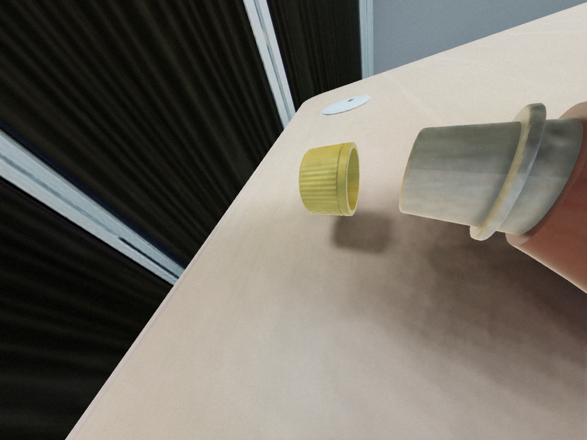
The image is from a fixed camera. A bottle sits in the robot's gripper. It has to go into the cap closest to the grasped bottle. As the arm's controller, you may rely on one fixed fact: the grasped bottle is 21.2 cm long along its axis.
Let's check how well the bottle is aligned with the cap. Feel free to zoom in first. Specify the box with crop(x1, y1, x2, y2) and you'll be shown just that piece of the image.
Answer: crop(227, 50, 587, 410)
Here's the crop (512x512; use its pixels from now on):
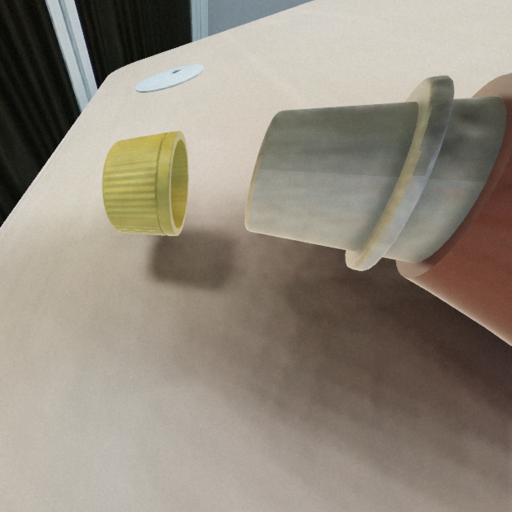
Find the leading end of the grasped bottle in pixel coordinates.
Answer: (262, 175)
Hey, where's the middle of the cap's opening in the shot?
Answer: (180, 185)
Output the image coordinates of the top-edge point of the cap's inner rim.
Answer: (181, 139)
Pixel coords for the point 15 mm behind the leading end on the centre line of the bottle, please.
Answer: (356, 181)
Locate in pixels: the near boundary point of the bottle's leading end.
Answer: (251, 172)
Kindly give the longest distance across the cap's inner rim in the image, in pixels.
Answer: 89
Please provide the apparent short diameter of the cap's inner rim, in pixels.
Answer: 17
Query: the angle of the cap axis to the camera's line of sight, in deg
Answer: 80
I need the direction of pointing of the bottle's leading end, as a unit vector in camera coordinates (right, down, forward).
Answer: [-0.75, -0.25, 0.61]
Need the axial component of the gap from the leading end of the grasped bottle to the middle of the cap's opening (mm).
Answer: 19.4
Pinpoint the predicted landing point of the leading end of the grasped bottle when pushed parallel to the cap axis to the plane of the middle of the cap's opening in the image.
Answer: (173, 180)
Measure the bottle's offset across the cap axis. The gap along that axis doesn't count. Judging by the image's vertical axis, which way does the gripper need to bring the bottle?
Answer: Down
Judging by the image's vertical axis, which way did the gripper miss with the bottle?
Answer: Up
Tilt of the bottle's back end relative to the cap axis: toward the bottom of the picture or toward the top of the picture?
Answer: Down
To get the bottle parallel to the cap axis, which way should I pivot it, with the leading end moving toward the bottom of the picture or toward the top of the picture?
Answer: Down
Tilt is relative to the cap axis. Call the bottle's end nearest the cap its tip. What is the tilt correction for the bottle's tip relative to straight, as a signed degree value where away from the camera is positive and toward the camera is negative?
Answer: -12°
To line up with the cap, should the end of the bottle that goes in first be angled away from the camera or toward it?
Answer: toward
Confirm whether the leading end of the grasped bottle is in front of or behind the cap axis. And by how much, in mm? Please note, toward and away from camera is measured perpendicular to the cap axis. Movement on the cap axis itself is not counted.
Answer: 10.3 mm in front
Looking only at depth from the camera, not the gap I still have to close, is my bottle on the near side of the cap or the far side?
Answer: It's on the near side.
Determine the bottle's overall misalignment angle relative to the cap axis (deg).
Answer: 14
